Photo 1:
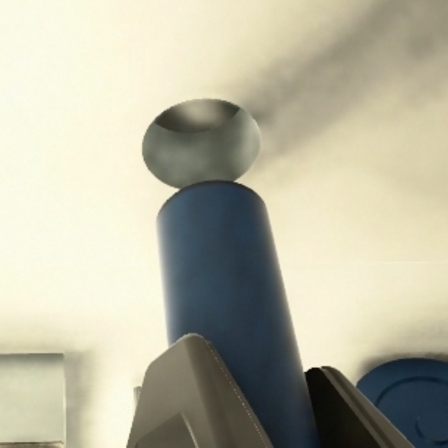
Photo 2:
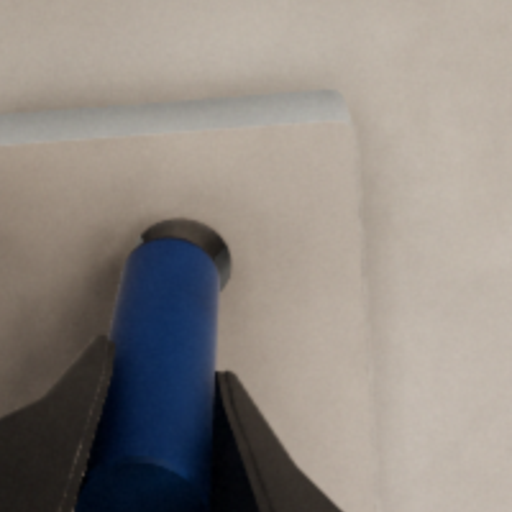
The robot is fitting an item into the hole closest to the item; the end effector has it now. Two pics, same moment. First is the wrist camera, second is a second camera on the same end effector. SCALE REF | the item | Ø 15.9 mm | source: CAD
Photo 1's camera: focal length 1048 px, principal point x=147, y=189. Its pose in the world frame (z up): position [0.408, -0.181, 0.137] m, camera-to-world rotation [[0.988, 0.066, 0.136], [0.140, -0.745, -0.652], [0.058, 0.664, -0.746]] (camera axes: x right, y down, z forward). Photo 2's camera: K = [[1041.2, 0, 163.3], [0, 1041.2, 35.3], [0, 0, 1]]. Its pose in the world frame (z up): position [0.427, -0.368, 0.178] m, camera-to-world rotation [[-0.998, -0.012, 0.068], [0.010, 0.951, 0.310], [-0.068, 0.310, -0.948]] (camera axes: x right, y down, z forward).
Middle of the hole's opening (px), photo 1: x=201, y=146
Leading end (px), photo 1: x=211, y=220
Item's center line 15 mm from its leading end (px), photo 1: x=224, y=299
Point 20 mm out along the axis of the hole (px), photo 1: x=216, y=243
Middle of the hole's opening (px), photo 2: x=180, y=264
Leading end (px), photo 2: x=170, y=278
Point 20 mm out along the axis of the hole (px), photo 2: x=174, y=331
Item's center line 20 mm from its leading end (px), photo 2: x=161, y=354
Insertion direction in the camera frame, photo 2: [0.07, -0.31, 0.95]
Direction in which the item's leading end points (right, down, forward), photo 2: [0.07, -0.32, 0.94]
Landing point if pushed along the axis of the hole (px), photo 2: x=174, y=243
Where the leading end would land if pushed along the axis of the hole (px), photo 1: x=203, y=168
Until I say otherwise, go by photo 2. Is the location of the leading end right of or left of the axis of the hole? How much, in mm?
1.4 mm left
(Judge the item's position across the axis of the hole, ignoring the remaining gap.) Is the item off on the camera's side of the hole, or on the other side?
the camera's side
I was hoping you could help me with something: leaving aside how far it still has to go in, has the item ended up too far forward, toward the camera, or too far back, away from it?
forward
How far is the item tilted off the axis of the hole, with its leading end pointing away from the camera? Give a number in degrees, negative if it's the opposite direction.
-1
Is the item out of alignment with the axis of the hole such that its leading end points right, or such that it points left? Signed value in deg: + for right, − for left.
0
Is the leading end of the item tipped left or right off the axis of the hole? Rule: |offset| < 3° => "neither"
neither
